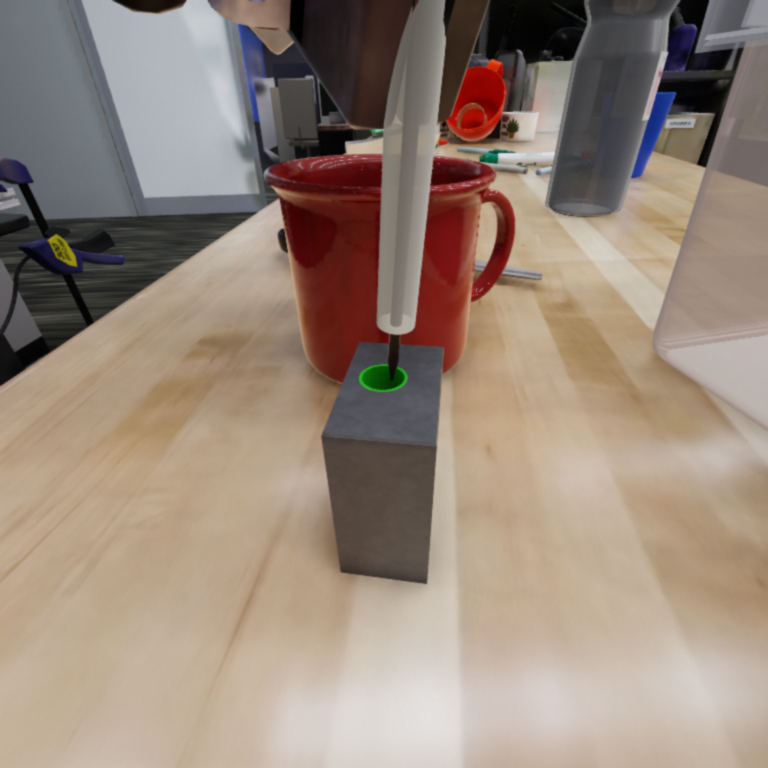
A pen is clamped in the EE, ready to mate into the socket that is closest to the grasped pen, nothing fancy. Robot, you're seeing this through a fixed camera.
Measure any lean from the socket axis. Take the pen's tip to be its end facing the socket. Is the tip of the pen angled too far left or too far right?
Too far left
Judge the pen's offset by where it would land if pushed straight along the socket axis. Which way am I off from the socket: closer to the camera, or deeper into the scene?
Closer to the camera.
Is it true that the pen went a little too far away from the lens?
No
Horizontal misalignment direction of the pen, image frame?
right
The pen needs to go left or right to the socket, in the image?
Left
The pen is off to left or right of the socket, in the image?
Right
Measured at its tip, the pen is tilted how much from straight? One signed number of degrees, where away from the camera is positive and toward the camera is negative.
+7°
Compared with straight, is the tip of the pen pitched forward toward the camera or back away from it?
The tip is pitched back away from the camera.
